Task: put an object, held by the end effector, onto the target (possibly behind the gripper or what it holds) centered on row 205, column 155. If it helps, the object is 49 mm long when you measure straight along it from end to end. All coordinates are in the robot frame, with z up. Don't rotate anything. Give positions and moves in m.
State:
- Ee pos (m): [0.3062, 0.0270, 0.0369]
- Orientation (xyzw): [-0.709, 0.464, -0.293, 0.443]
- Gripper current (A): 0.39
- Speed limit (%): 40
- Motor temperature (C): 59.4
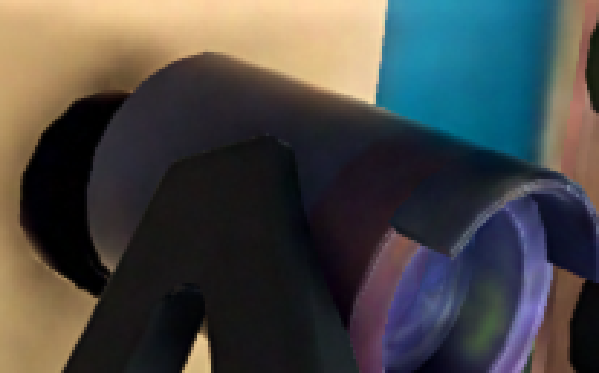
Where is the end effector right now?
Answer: [0.3062, 0.0270, 0.0369]
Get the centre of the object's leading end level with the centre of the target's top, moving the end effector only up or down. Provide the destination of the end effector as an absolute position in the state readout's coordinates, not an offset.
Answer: [0.3062, 0.0270, 0.0353]
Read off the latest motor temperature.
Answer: 59.4 C
